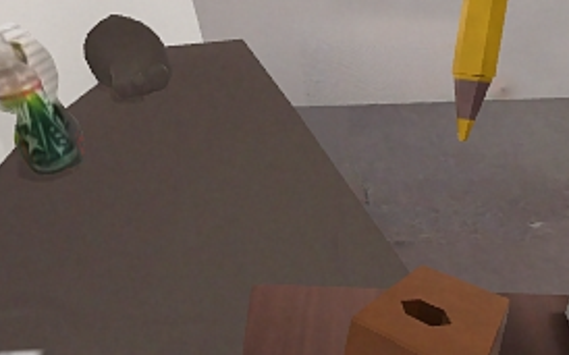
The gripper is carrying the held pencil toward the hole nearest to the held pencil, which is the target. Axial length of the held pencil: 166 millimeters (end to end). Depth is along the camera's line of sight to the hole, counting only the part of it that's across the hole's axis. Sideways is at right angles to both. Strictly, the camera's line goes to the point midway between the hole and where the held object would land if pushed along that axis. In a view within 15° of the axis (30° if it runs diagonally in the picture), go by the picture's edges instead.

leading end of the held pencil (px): (462, 140)
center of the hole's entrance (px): (425, 312)
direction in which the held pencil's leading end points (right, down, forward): [-0.12, 0.99, 0.10]
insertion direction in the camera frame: [-0.20, 0.98, 0.02]
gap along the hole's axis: 31.1 mm
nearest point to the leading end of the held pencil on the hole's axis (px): (462, 140)
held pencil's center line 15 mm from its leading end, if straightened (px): (479, 60)
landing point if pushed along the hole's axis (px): (426, 304)

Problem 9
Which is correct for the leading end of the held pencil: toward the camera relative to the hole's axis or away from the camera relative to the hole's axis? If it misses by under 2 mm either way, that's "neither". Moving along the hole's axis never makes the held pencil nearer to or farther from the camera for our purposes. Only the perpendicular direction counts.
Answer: away

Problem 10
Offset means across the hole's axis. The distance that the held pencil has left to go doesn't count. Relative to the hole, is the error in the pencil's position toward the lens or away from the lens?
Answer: Away from the lens

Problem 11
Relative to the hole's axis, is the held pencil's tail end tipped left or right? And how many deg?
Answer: left, 3°

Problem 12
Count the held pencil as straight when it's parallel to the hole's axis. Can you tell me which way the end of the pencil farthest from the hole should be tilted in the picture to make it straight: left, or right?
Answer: Right

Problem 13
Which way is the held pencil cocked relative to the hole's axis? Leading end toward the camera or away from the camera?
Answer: away

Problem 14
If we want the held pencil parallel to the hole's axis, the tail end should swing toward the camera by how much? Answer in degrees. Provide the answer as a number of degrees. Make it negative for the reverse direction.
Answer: -6
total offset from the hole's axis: 3.3 mm
